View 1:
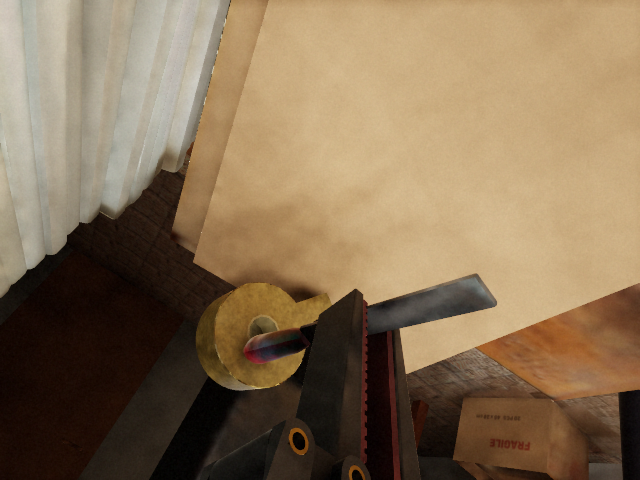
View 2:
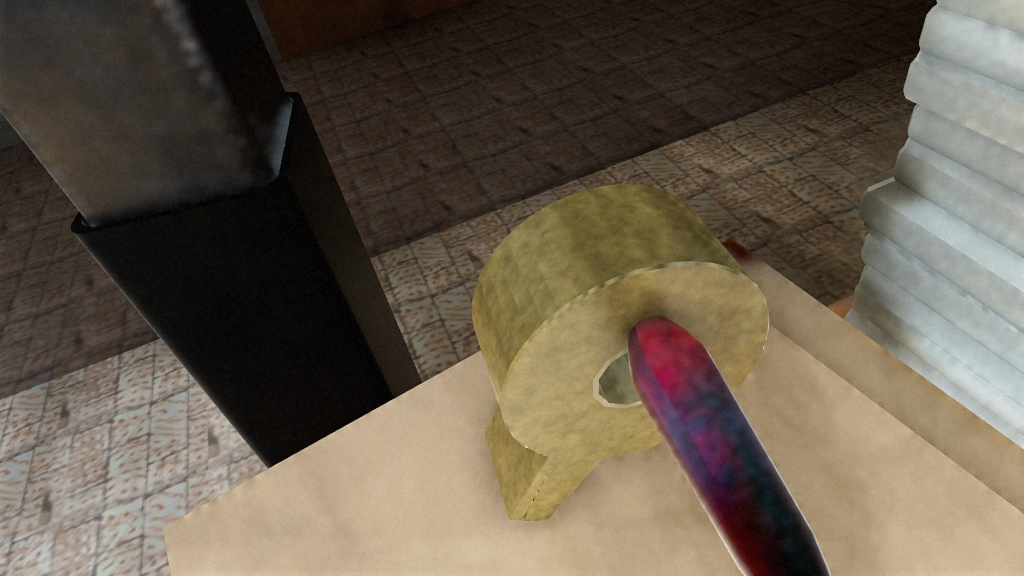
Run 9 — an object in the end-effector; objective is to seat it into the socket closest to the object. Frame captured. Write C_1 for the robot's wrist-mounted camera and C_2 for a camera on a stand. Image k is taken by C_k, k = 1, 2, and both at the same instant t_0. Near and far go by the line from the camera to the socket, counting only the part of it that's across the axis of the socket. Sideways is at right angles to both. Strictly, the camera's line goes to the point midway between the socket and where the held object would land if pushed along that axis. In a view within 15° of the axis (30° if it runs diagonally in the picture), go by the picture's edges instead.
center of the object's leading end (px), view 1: [250, 351]
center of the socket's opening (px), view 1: [263, 332]
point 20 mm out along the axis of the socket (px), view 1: [279, 327]
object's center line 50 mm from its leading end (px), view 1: [295, 339]
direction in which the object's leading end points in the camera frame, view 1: [-0.59, 0.32, 0.74]
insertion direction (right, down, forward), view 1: [-0.58, 0.32, 0.75]
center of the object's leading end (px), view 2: [649, 332]
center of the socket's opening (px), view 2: [639, 375]
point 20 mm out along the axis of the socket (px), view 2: [677, 446]
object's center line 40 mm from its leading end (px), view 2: [745, 497]
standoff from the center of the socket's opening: 1 mm
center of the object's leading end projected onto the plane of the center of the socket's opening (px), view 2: [647, 328]
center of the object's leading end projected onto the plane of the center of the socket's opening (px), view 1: [249, 352]
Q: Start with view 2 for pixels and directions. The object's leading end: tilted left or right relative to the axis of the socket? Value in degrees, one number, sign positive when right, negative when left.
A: 1
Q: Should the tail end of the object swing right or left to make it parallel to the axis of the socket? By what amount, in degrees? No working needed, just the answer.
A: right, 1°
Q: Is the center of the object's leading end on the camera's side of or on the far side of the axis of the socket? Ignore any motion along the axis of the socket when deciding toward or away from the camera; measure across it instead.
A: camera's side
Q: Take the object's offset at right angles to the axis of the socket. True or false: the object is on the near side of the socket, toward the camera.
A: True
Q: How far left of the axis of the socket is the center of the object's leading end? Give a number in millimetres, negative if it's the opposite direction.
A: -7
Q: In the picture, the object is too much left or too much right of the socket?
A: Too much right
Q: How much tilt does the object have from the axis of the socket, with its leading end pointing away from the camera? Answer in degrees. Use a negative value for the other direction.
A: -1
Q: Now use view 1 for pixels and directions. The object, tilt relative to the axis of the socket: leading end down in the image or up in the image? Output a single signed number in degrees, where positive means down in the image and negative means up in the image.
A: 0
